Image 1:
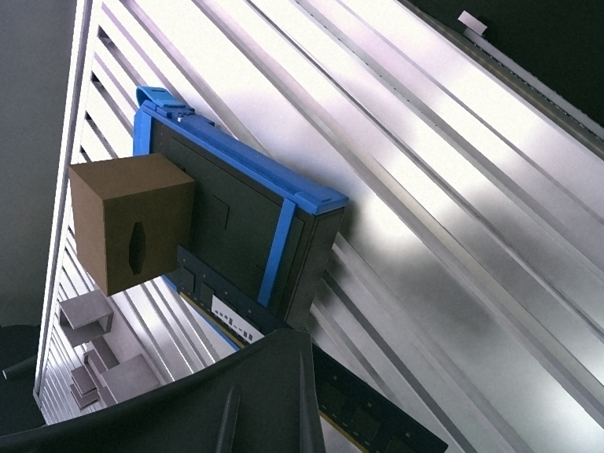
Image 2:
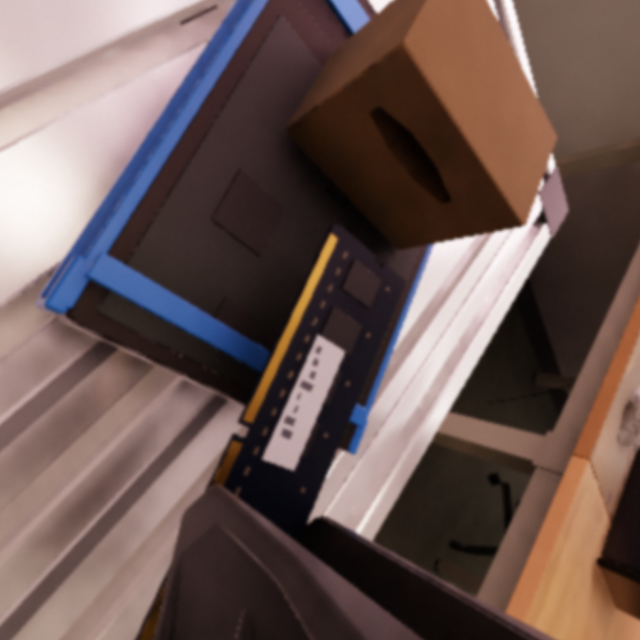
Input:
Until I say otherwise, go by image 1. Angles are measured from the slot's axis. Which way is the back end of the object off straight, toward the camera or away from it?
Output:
Toward the camera, by 2°.

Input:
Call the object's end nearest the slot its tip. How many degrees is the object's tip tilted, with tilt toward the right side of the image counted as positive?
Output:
-5°

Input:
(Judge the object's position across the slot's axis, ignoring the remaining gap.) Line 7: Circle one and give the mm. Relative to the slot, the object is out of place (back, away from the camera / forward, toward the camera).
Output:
Forward, toward the camera, 1.2 mm

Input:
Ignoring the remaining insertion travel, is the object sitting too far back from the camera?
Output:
No.

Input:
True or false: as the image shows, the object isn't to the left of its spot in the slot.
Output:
True

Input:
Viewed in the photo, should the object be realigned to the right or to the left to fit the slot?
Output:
Left
